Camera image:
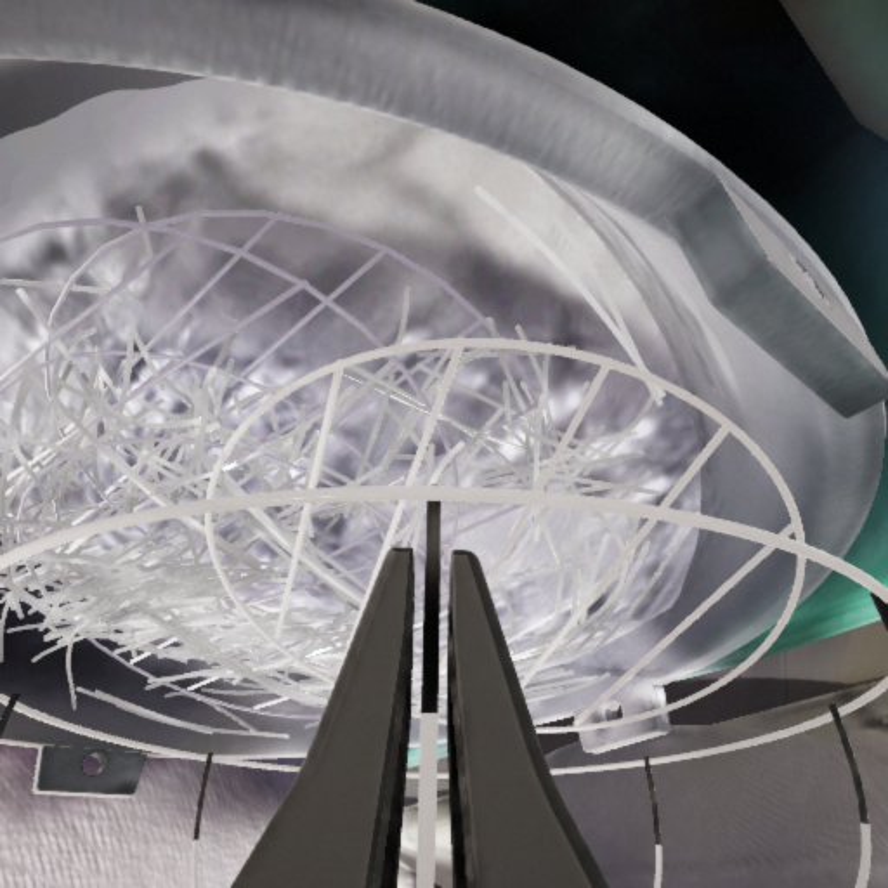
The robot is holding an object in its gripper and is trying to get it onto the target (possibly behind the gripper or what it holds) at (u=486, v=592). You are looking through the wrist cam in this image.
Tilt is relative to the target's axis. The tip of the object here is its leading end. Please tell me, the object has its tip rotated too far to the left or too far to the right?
Too far to the left.

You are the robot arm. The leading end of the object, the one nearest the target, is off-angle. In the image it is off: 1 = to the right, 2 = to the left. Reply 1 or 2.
2

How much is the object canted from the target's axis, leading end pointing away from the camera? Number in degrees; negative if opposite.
-14

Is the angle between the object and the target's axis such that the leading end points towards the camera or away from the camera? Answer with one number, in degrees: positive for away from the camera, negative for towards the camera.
-14

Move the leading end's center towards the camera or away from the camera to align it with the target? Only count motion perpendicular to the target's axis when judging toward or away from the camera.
towards

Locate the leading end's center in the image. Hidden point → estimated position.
[424, 700]

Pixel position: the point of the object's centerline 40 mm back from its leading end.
[421, 858]

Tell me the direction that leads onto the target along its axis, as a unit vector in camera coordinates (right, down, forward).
[0.13, -0.65, 0.75]

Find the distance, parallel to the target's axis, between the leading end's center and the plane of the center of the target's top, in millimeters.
33.0 mm

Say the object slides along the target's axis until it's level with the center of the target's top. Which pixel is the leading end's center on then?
[439, 608]

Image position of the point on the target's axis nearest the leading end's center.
[476, 686]

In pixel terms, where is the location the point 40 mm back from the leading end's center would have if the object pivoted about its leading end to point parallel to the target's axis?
[400, 849]

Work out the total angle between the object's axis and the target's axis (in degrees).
16 degrees
